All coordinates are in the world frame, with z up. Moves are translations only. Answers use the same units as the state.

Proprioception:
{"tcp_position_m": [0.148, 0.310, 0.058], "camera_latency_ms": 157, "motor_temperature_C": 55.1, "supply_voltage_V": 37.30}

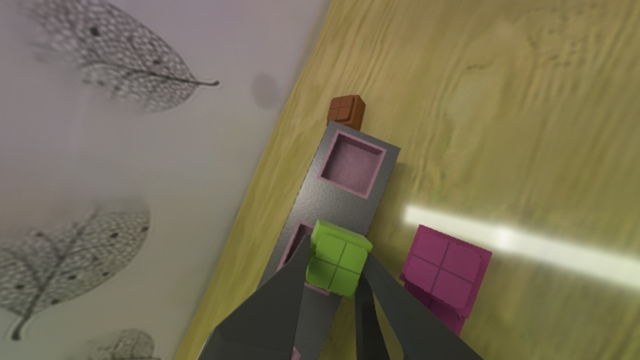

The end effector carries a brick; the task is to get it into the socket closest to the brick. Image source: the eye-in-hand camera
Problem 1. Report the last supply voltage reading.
37.30 V
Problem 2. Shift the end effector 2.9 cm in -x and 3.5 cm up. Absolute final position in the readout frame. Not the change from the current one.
[0.119, 0.310, 0.093]
